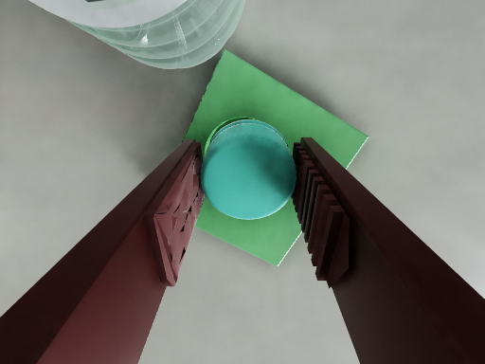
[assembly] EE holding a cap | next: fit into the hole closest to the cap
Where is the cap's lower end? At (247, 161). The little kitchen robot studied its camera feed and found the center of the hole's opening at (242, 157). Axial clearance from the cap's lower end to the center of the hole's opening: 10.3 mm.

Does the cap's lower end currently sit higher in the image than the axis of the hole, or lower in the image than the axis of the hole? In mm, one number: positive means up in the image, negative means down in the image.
-0.1

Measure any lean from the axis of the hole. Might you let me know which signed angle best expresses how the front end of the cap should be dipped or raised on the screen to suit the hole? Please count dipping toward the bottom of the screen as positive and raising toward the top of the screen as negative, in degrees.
+14°

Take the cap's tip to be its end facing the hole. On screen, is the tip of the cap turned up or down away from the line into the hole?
up
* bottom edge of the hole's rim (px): (242, 193)
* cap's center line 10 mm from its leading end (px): (248, 173)
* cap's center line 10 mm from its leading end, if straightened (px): (248, 167)
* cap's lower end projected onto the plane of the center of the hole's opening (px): (247, 157)
